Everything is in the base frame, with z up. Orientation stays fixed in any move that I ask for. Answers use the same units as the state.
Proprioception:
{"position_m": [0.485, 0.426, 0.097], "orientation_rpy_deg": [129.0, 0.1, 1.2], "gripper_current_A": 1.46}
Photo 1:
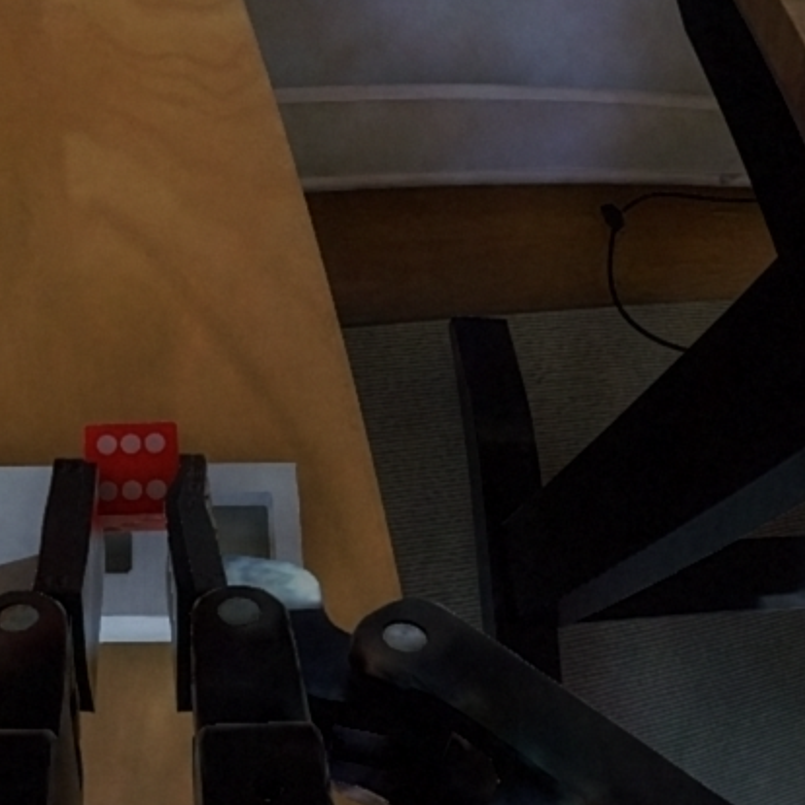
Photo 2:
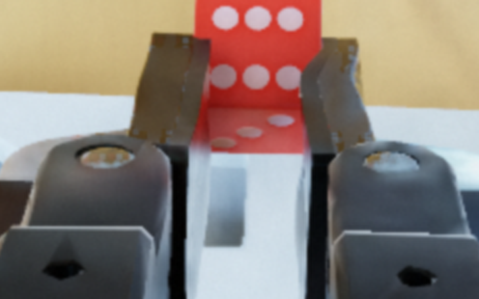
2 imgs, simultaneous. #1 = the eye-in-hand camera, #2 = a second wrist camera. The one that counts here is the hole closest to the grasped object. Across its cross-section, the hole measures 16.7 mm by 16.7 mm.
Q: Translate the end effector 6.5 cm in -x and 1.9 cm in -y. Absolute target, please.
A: [0.420, 0.407, 0.097]
